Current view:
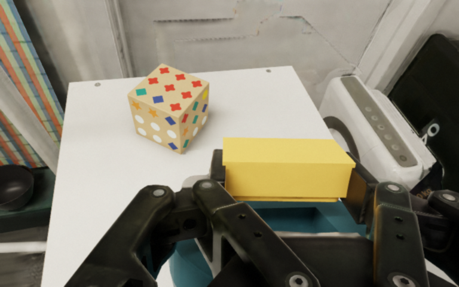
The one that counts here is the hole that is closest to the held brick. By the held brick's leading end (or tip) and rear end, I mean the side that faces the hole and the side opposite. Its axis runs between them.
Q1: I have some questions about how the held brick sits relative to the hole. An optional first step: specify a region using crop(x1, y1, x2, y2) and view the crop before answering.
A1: crop(170, 60, 380, 270)
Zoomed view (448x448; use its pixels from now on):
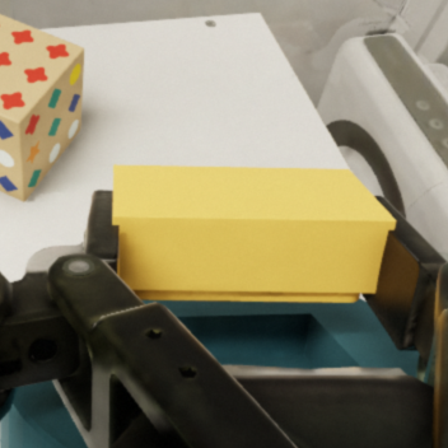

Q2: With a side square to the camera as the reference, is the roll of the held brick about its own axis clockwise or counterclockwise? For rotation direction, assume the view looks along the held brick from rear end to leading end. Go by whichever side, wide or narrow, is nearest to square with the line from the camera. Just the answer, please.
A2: counterclockwise

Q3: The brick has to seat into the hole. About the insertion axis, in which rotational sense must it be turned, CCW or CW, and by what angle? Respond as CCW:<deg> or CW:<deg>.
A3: CCW:8

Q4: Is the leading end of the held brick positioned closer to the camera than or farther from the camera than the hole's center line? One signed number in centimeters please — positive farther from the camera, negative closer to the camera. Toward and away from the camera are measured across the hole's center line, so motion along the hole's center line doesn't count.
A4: -0.25

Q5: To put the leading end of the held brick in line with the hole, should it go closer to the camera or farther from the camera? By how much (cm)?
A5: farther, 0.25 cm

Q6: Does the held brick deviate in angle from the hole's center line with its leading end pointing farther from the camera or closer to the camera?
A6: farther

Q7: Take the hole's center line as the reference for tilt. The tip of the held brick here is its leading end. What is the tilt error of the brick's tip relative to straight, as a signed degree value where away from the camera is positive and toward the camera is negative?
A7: +8°

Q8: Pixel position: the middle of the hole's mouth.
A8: [226, 344]

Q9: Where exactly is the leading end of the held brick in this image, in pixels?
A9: [233, 273]

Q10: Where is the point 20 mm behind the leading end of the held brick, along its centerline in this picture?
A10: [241, 204]

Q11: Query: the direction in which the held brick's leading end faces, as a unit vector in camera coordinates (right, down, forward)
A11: [-0.02, 0.92, 0.38]

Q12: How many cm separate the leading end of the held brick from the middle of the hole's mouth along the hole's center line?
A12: 2.19 cm

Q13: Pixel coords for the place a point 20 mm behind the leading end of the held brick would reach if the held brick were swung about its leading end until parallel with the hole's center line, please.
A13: [241, 200]

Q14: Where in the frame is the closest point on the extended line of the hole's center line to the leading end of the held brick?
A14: [234, 270]

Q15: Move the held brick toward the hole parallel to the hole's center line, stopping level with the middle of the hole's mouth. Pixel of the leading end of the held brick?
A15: [225, 348]

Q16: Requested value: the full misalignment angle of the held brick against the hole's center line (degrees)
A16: 8 degrees
